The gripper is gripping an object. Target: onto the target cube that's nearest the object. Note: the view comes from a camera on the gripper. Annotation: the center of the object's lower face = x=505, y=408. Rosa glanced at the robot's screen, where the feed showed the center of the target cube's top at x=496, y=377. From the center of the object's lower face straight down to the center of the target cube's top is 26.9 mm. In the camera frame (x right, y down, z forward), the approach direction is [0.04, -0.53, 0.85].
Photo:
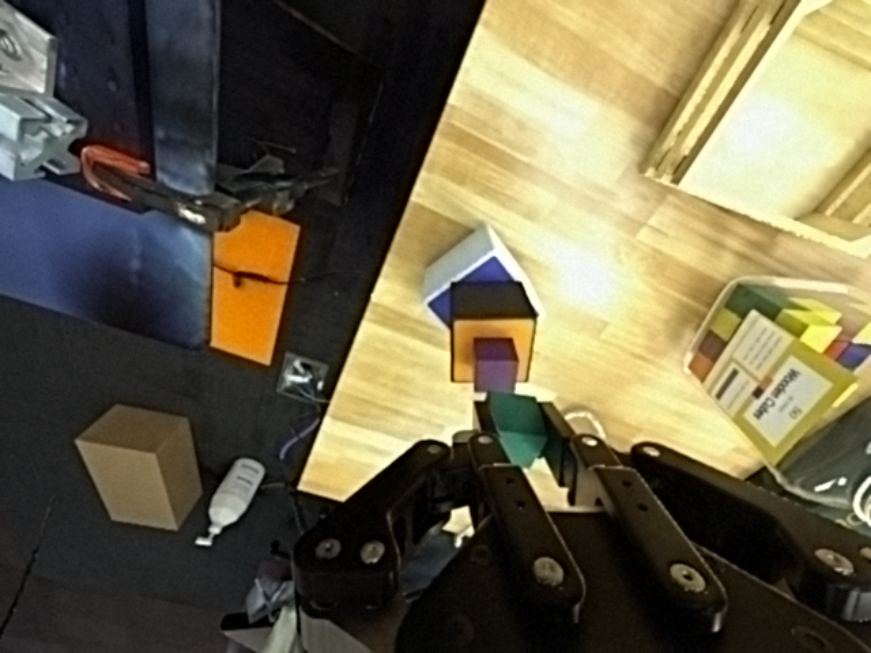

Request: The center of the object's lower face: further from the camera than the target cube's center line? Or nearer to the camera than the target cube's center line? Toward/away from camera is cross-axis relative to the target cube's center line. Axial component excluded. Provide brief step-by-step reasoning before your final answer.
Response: Leading end at x=505, y=408, target cube at x=496, y=377
Gap along the axis ≈ 26.9 mm
Pushed straight on, it lands at x=498, y=375
Its miss has a component of 2.4 px nearer to the camera
Scale that way ≈ 1.3 px/mm
Offset = 2.4 / 1.3 = 1.8 mm
Final answer: Nearer
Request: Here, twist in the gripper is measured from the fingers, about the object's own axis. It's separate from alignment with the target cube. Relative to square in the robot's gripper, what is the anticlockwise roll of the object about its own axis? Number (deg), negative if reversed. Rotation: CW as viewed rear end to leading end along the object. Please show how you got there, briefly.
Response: Across its leading end, its midline runs from x=481, y=405 to x=528, y=412
Square in the fingers, that would run from x=480, y=408 to x=529, y=409
So it's rolled about 10° clockwise
Final answer: -10
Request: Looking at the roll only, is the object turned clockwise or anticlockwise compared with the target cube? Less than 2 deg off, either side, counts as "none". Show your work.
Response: Across its leading end, its midline runs from x=481, y=405 to x=528, y=412
Matched to the target cube, that would run from x=480, y=408 to x=529, y=409
So it's rolled about 10° clockwise
Final answer: Clockwise
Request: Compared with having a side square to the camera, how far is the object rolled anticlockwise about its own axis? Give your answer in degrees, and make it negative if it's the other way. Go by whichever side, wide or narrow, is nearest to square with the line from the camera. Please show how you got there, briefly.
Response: Across its leading end, its midline runs from x=481, y=405 to x=528, y=412
Square to the camera, that would run from x=481, y=412 to x=530, y=405
So it's rolled about 23° clockwise
Final answer: -23
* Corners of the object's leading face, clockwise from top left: x=487, y=388, x=536, y=395, x=521, y=427, x=475, y=421
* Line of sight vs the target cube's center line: 41 deg
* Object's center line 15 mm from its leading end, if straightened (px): x=509, y=431
